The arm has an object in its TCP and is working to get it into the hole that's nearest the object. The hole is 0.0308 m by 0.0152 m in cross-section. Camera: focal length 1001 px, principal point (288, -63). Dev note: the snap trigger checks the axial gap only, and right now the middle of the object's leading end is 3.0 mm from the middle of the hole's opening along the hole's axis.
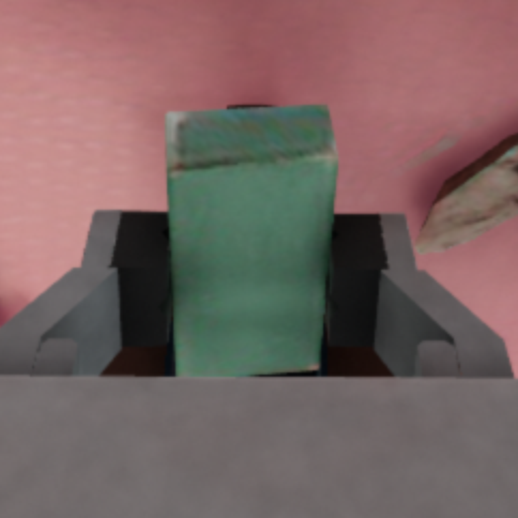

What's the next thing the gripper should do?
Turn the object 6° clockwise, as seen from its back end. Then slide it straight in.

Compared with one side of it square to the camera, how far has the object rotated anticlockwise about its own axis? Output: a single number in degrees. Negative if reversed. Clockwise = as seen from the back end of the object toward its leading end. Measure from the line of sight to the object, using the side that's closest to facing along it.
5

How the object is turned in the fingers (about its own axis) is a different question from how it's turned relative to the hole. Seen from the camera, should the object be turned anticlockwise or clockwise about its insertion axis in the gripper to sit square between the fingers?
Clockwise

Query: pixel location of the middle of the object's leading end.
(245, 347)

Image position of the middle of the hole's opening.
(246, 355)

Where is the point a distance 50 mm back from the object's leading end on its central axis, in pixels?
(249, 181)

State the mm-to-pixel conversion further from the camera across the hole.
4.3

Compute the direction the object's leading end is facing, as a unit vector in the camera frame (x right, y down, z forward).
[-0.04, 0.82, 0.57]

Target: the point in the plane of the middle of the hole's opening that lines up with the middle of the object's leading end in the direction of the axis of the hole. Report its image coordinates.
(246, 356)

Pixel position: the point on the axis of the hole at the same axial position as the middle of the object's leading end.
(246, 347)
